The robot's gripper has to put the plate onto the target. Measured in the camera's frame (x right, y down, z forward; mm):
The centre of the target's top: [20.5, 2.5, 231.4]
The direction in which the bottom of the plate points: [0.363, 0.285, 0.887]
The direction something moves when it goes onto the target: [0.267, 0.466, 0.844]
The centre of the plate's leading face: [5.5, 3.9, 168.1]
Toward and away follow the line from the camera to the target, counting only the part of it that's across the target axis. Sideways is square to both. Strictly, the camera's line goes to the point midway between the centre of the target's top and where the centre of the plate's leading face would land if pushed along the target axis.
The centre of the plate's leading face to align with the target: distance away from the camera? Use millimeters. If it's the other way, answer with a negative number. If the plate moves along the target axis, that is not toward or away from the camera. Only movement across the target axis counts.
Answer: 29.9
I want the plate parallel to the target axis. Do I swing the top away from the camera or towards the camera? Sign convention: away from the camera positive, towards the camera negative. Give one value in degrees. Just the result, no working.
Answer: 7.6
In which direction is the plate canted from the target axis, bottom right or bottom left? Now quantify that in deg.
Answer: Right, 9.3°
